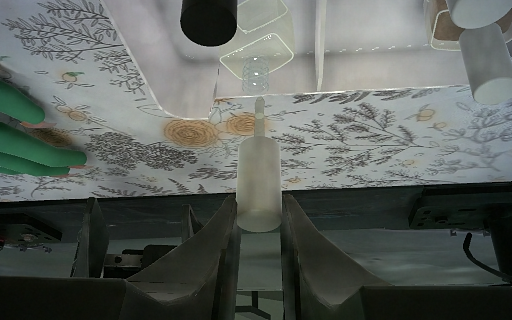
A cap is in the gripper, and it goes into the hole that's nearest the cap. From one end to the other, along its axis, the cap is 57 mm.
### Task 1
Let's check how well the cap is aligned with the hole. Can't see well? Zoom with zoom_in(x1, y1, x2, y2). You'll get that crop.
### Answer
zoom_in(180, 50, 320, 190)
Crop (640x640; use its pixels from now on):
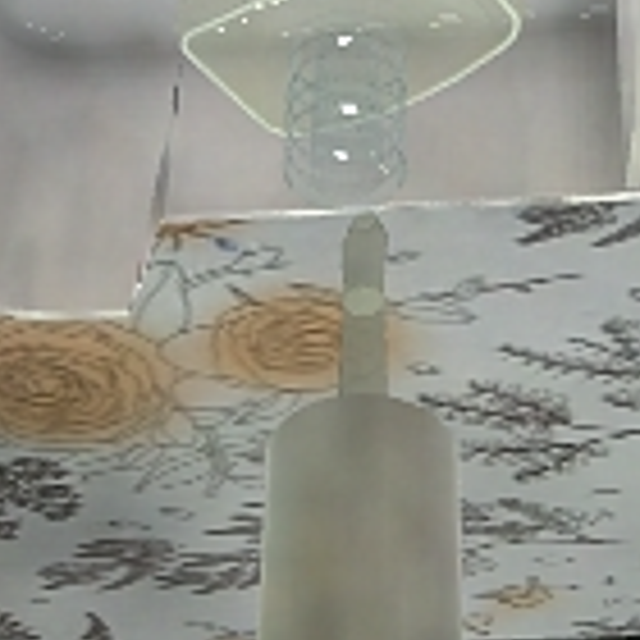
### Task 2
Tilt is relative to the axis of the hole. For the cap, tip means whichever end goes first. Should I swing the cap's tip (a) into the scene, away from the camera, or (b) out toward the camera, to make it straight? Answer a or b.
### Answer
b
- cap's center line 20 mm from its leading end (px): (362, 388)
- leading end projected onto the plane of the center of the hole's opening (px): (365, 165)
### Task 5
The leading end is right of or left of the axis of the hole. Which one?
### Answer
right
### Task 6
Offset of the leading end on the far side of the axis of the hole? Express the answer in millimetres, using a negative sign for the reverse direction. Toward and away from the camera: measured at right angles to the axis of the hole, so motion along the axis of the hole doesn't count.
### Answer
-2.1
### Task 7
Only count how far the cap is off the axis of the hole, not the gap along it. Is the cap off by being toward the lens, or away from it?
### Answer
Toward the lens, 2.1 mm.
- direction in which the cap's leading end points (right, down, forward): [0.01, -0.79, 0.61]
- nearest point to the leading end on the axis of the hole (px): (342, 233)
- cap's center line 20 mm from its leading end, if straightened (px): (360, 411)
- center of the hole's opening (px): (344, 179)
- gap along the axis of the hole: 6.1 mm
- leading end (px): (364, 219)
